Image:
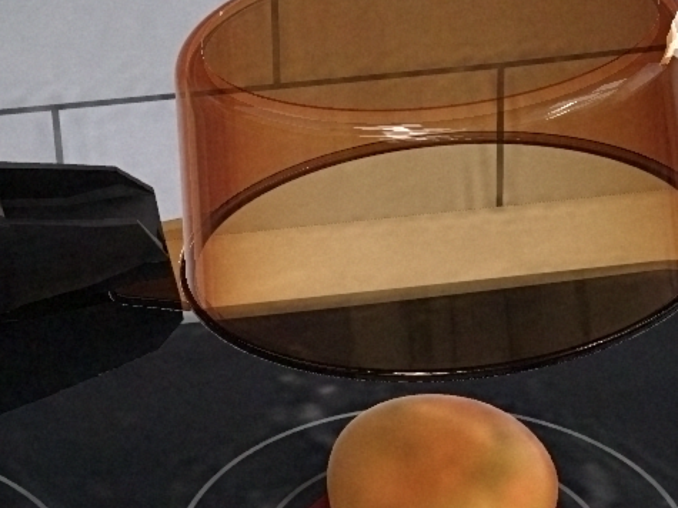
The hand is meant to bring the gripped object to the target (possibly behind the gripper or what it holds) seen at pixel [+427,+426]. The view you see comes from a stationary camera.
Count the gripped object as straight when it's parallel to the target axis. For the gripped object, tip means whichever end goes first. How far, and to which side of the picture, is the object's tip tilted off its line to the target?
4.2° to the right
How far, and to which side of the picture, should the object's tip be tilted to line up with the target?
4.2° to the left
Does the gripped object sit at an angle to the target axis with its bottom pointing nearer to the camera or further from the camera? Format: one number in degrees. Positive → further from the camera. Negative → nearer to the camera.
-2.8
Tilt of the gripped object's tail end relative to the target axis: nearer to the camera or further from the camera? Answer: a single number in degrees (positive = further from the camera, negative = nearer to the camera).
2.8
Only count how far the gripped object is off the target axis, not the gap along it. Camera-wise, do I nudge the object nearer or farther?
farther
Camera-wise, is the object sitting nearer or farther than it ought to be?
nearer
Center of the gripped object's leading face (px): [446, 248]
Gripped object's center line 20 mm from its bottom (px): [436, 132]
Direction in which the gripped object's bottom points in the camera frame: [0.12, 0.89, 0.44]
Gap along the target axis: 36 mm
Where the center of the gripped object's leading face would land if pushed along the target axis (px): [447, 437]
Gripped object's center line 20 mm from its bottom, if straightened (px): [446, 134]
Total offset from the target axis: 5 mm
